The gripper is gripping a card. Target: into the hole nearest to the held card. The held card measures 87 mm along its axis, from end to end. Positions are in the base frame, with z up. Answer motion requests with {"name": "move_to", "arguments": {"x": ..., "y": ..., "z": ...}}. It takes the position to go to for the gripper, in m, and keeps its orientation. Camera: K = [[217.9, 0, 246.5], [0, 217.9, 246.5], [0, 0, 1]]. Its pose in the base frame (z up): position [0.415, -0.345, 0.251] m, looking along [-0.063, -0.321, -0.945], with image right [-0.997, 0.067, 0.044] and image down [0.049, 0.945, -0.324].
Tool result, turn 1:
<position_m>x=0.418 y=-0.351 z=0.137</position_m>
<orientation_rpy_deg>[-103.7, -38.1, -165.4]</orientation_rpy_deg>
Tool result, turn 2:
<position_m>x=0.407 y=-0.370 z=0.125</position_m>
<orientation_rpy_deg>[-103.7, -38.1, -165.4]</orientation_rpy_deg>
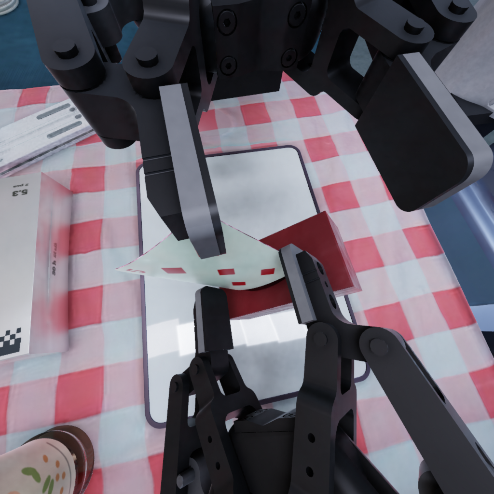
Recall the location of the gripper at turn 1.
x=0.418 y=-0.351 z=0.137
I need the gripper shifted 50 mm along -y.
{"name": "move_to", "arguments": {"x": 0.407, "y": -0.420, "z": 0.125}}
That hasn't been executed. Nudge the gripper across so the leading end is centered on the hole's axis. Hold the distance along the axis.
{"name": "move_to", "arguments": {"x": 0.409, "y": -0.371, "z": 0.123}}
